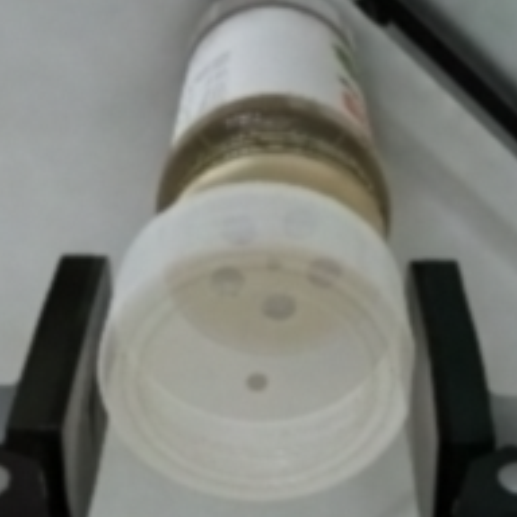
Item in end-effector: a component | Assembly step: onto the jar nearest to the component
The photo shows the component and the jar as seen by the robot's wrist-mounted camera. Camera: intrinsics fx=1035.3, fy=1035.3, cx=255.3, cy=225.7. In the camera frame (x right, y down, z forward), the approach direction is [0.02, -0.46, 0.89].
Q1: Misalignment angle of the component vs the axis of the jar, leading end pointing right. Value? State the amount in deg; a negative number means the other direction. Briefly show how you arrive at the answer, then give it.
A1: Leading end at [259, 311]
10 mm back along its center line: [257, 350]
If it were straight, that would be at [257, 349]
The difference has a component of 0.1 px left
At about 7.02 px/mm, that's 0.1 / 7.02 = 0.0 mm
Its rear end leans asin(0.0 / 10) = 0° that way
Answer: 0
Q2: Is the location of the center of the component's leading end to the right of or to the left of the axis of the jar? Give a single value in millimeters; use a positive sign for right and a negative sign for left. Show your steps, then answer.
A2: Leading end at [259, 311], jar at [273, 264]
Gap along the axis ≈ 22.6 mm
Pushed straight on, it lands at [261, 240]
Its miss has a component of 12.9 px left
Scale that way ≈ 5.83 px/mm
Offset = 12.9 / 5.83 = 2.2 mm
Answer: -2.2
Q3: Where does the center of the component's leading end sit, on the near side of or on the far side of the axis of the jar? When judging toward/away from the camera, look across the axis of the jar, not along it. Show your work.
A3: Leading end at [259, 311], jar at [273, 264]
Gap along the axis ≈ 22.6 mm
Pushed straight on, it lands at [261, 240]
Its miss has a component of 23.4 px to the near side
Scale that way ≈ 5.11 px/mm
Offset = 23.4 / 5.11 = 4.6 mm
Answer: Near side
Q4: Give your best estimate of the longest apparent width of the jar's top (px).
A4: 229 px
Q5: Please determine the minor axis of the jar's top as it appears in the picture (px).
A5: 197 px
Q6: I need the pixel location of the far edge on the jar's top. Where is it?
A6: [271, 359]
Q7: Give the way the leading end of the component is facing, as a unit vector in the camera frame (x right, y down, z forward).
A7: [0.02, -0.47, 0.88]
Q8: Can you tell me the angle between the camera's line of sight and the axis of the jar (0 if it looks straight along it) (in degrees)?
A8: 30°
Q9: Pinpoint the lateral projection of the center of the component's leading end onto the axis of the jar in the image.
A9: [273, 337]
